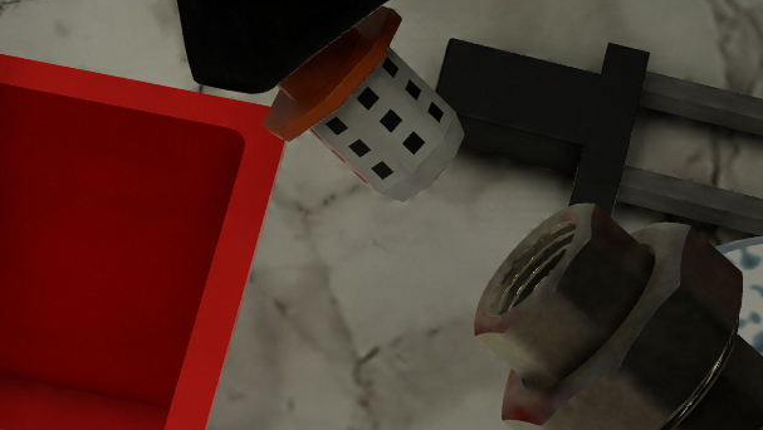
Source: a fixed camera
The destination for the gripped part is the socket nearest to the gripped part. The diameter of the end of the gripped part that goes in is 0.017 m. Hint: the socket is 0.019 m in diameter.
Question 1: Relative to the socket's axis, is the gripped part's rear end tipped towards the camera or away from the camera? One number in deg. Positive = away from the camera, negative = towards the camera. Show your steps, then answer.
Leading end at (429, 167)
20 mm back along its center line: (339, 79)
If it were straight, that would be at (334, 83)
The difference has a component of 1.0 px towards the camera
At about 1.46 px/mm, that's 1.0 / 1.46 = 0.7 mm
Its rear end leans asin(0.7 / 20) = 2° that way, so its leading end points away from the camera
Answer: -2
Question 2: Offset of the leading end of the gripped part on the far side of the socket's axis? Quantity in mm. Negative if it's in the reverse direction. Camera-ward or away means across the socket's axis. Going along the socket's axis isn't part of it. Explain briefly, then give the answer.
Leading end at (429, 167), socket at (529, 265)
Gap along the axis ≈ 22.3 mm
Pushed straight in, it lands at (533, 258)
Its miss has a component of 2.3 px away from the camera
Scale that way ≈ 1.93 px/mm
Offset = 2.3 / 1.93 = 1.2 mm
Answer: 1.2
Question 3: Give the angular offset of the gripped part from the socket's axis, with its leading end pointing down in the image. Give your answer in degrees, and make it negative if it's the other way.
3
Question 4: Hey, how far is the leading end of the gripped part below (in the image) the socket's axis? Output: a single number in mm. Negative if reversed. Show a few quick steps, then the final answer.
Leading end at (429, 167), socket at (529, 265)
Gap along the axis ≈ 22.3 mm
Pushed straight in, it lands at (533, 258)
Its miss has a component of 7.6 px up in the image
Scale that way ≈ 6.43 px/mm
Offset = 7.6 / 6.43 = 1.2 mm
Answer: -1.2
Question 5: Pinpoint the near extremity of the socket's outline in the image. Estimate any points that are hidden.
(544, 278)
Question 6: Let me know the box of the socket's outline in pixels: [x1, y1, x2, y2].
[487, 218, 572, 313]
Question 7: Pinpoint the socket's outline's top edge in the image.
(570, 219)
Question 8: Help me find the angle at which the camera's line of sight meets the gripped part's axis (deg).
73
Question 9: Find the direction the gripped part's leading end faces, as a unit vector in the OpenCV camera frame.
[0.70, 0.66, 0.28]
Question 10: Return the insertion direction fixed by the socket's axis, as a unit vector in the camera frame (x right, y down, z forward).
[0.74, 0.63, 0.25]
